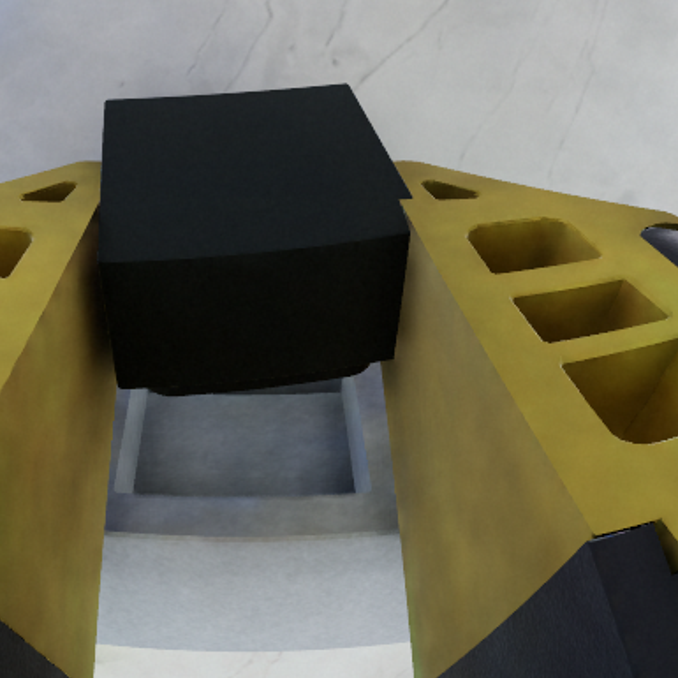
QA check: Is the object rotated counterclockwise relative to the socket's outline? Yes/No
Yes

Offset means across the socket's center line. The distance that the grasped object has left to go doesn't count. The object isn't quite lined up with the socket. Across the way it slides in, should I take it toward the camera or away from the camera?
away

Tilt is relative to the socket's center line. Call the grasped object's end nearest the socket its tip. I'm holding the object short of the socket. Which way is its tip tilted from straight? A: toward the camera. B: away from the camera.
B

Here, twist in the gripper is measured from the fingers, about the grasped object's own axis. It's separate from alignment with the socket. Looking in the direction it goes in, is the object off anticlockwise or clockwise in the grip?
anticlockwise

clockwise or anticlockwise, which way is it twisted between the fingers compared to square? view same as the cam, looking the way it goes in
anticlockwise

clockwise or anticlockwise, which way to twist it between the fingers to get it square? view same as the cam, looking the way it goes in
clockwise

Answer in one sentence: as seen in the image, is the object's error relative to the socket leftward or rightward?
Its error is rightward.
